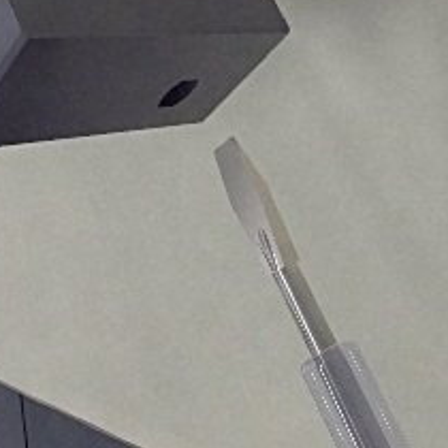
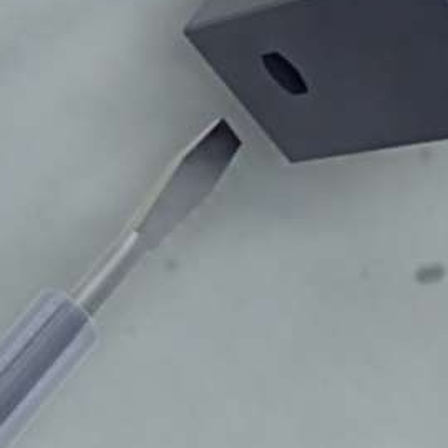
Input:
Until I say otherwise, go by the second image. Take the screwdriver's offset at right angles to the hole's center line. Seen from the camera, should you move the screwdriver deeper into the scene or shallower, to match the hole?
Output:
Shallower
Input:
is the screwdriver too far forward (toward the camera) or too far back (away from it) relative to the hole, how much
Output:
too far back, 2 mm
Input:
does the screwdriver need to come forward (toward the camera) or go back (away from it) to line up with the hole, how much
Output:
forward, 2 mm
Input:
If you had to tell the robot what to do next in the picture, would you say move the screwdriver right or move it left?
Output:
I'd say move it right.
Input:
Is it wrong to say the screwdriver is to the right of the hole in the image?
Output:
Yes
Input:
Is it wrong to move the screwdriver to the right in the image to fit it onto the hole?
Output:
No
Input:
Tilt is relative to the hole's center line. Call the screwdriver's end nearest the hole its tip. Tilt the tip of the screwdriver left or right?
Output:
Left
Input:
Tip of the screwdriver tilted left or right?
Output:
Right
